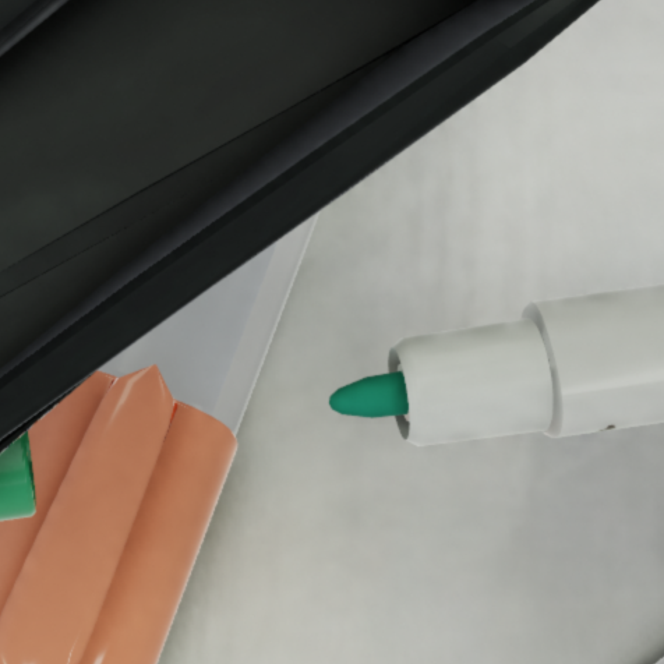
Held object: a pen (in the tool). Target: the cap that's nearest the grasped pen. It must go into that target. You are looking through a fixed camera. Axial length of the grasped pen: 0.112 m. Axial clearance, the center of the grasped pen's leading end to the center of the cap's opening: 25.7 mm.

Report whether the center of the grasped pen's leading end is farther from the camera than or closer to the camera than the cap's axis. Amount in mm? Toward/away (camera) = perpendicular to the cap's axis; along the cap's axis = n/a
Unclear from this view: somewhere between 13.0 mm closer and 5.0 mm farther. A closer look or another angle would help.
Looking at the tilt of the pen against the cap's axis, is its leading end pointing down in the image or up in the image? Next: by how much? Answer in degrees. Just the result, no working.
0°
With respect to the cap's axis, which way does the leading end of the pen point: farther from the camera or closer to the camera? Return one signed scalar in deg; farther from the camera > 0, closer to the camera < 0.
+1
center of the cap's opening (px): (28, 447)
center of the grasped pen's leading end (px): (328, 403)
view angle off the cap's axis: 88°
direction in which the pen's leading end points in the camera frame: [-0.99, 0.13, -0.08]
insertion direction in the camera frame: [-0.99, 0.13, -0.09]
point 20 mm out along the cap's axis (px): (263, 413)
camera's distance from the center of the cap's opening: 14.2 cm
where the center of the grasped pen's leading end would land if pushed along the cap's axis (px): (27, 446)
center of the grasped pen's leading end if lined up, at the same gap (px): (329, 404)
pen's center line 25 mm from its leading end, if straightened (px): (612, 362)
